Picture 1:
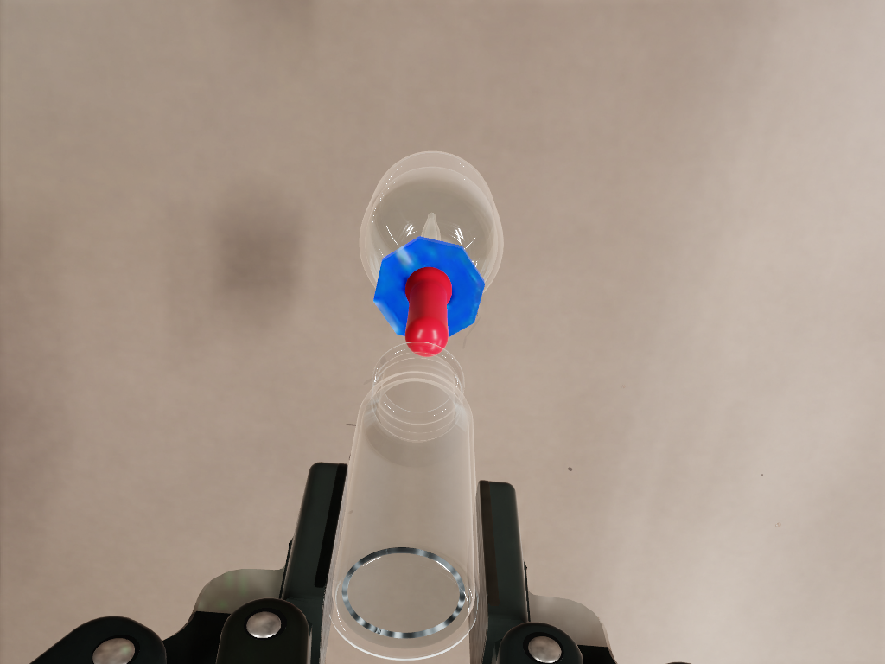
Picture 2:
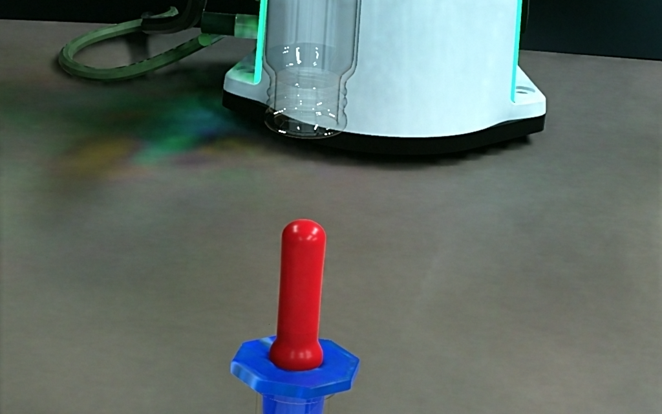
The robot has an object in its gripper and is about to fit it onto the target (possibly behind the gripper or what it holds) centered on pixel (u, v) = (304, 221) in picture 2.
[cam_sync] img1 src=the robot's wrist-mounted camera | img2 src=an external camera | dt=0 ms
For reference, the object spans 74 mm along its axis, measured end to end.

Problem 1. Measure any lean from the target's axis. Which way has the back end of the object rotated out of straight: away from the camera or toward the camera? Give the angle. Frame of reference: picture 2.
Toward the camera, 3°

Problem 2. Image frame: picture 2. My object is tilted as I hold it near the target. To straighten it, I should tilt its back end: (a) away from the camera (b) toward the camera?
a

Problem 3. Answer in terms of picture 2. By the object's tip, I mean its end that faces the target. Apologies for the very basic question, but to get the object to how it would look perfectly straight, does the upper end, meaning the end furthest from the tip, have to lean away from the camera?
Yes

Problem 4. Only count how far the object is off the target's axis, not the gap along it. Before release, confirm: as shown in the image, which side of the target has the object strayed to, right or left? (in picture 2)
Left

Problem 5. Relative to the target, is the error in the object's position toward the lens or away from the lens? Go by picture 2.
Away from the lens
